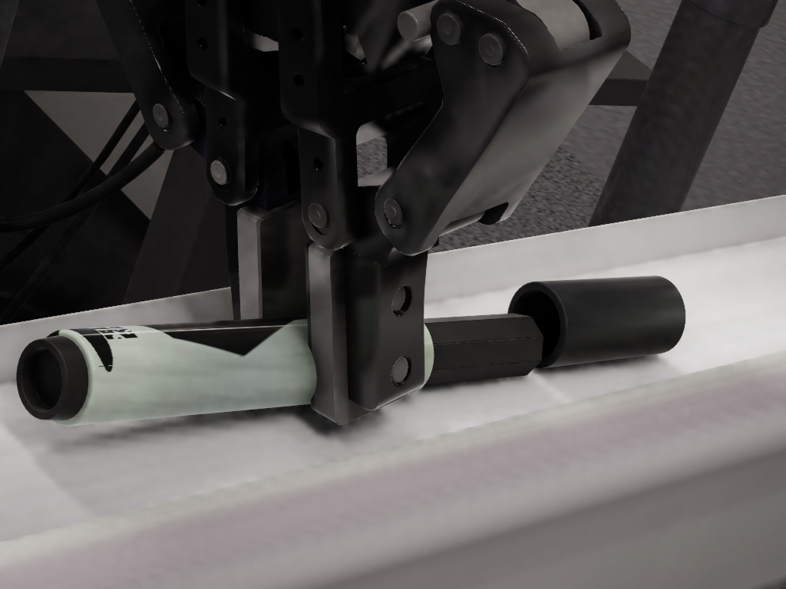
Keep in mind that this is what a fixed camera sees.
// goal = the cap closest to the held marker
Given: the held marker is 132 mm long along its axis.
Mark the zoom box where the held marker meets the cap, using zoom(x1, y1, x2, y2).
zoom(350, 240, 560, 450)
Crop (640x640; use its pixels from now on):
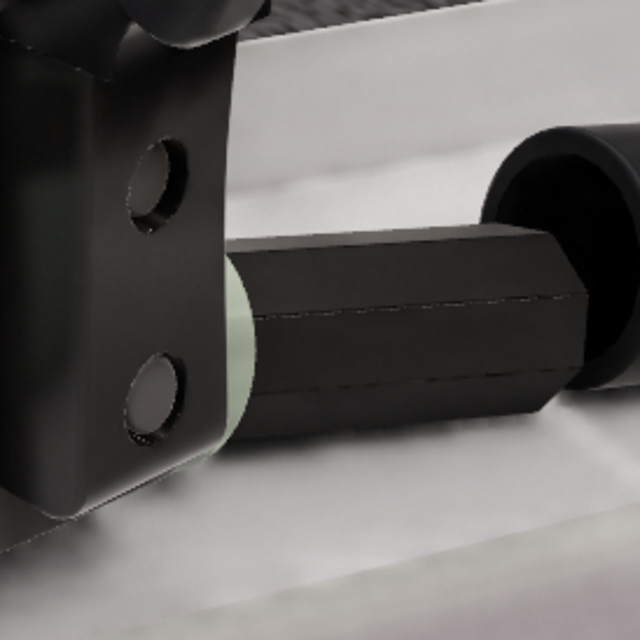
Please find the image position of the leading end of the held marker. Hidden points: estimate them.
x=516, y=317
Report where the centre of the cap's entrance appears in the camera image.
x=564, y=259
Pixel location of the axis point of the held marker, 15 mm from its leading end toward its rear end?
x=376, y=327
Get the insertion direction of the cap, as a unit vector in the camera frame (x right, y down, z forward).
[0.75, -0.05, 0.66]
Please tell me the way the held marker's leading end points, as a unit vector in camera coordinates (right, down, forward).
[0.68, -0.03, 0.73]
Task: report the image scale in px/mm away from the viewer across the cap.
9.8
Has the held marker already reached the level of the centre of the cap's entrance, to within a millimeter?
No
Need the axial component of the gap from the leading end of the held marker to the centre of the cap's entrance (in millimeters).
4 mm
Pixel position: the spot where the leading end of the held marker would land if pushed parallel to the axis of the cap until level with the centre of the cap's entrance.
x=558, y=313
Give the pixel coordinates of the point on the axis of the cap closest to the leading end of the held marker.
x=521, y=262
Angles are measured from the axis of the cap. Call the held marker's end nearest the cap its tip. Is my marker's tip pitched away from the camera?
Yes.
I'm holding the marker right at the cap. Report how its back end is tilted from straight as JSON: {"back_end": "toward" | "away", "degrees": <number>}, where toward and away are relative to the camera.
{"back_end": "toward", "degrees": 6}
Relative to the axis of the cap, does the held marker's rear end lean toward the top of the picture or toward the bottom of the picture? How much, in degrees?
Up, 1 degree
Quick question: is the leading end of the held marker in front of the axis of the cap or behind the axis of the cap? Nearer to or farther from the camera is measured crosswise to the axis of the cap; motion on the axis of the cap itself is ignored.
Behind
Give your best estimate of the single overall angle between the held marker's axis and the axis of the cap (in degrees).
6 degrees
